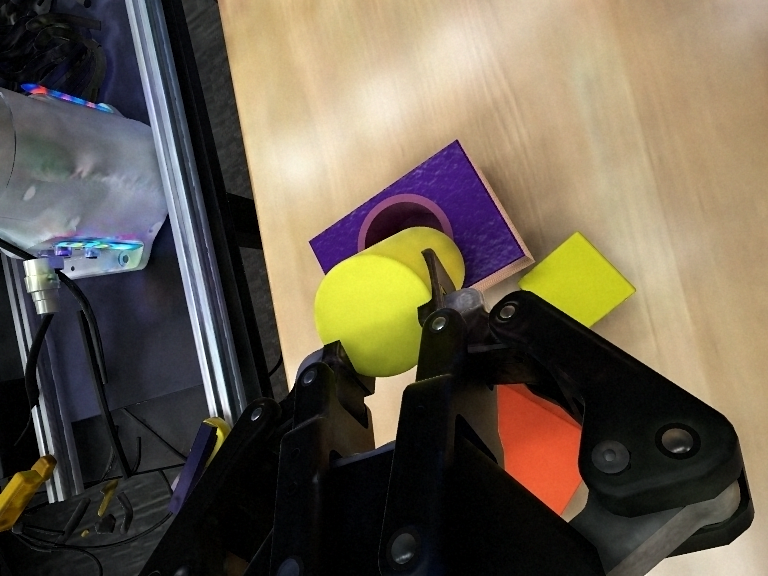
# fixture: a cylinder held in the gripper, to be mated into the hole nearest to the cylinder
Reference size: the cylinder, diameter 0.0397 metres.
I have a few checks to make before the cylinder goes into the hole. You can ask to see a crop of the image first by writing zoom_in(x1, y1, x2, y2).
zoom_in(250, 140, 510, 400)
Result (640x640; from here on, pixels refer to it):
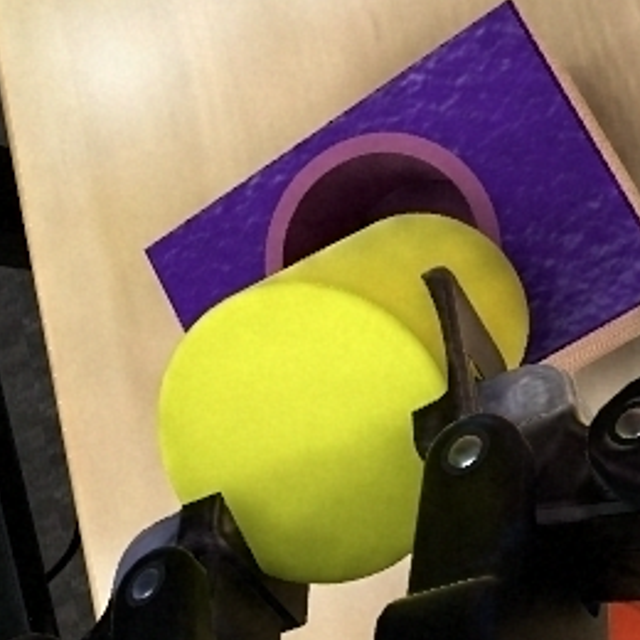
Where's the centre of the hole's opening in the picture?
(378, 257)
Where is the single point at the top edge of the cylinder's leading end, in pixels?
(439, 213)
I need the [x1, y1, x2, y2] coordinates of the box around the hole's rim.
[282, 152, 480, 362]
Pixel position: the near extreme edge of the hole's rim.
(478, 276)
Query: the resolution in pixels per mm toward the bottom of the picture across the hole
5.2
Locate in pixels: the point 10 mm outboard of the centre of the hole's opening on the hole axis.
(360, 252)
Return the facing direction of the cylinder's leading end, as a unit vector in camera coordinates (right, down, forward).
[0.27, -0.23, 0.93]
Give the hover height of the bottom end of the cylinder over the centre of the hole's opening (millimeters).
6.2 mm
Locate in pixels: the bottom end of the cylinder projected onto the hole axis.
(367, 254)
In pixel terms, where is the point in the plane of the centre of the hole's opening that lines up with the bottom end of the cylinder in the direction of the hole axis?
(431, 320)
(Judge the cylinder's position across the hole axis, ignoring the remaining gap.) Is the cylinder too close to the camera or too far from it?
Too close
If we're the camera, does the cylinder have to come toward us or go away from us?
away from us
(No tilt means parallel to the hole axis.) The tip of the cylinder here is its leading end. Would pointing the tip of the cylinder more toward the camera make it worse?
No
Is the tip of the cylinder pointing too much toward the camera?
No
